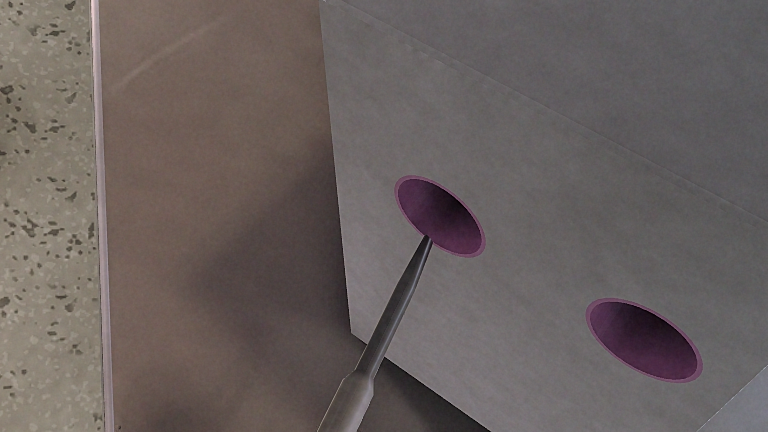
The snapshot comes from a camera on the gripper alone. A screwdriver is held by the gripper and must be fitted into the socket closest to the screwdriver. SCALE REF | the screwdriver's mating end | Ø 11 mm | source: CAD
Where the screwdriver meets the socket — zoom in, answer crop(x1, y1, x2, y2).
crop(200, 62, 570, 432)
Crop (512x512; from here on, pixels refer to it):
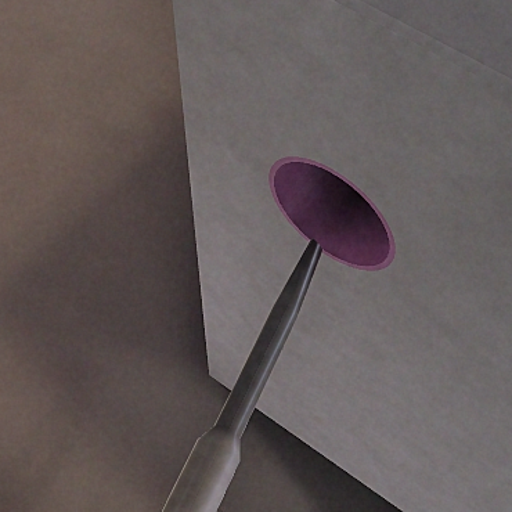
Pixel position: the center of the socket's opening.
(330, 215)
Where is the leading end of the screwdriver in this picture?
(317, 244)
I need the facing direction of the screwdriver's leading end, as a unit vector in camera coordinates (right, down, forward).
[0.41, -0.78, 0.47]
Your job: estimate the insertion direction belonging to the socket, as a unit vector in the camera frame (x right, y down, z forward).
[0.60, -0.67, 0.44]
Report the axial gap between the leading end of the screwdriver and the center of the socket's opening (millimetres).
2
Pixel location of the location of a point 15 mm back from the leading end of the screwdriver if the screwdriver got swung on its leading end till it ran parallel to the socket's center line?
(206, 375)
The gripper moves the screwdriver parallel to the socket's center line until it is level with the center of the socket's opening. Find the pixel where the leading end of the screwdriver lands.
(331, 227)
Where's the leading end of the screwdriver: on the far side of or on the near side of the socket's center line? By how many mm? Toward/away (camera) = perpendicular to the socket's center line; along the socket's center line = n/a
1 mm to the far side
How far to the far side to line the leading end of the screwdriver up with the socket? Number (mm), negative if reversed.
-1
